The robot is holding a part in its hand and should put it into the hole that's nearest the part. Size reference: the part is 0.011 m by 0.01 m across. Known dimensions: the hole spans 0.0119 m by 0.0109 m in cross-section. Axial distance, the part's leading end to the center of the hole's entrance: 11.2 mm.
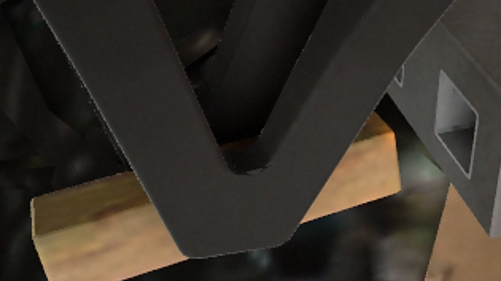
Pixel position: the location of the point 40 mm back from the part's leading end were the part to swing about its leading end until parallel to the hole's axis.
(99,200)
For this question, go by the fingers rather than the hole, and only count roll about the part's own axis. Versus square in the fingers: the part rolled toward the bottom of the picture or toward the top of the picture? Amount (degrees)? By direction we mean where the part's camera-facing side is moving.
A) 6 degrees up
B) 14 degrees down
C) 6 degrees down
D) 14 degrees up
A
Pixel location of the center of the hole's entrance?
(455,124)
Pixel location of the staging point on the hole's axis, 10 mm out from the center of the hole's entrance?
(393,135)
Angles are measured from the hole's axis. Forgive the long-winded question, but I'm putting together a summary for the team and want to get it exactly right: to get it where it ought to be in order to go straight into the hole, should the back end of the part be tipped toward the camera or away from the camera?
Toward
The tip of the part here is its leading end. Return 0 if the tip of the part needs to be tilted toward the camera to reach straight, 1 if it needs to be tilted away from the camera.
1
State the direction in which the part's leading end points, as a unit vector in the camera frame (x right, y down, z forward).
[0.92, -0.27, 0.28]
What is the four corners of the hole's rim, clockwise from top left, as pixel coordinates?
(441,73), (476,115), (468,176), (435,131)
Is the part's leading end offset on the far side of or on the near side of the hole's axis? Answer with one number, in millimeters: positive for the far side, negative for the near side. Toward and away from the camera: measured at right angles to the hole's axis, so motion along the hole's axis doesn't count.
0.8
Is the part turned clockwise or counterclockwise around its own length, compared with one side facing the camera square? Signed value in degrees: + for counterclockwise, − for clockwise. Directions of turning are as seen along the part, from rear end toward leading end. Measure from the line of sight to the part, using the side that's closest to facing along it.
-30
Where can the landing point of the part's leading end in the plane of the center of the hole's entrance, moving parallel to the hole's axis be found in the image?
(454,133)
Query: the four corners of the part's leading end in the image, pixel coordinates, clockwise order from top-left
(367,101), (395,131), (403,192), (375,159)
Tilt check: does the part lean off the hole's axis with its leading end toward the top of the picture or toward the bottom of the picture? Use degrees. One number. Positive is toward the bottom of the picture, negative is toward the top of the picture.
-6
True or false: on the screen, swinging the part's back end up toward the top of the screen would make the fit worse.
False
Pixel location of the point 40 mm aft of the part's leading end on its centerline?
(106,229)
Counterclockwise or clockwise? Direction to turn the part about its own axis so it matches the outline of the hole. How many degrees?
clockwise, 10 degrees
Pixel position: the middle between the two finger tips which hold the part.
(214,217)
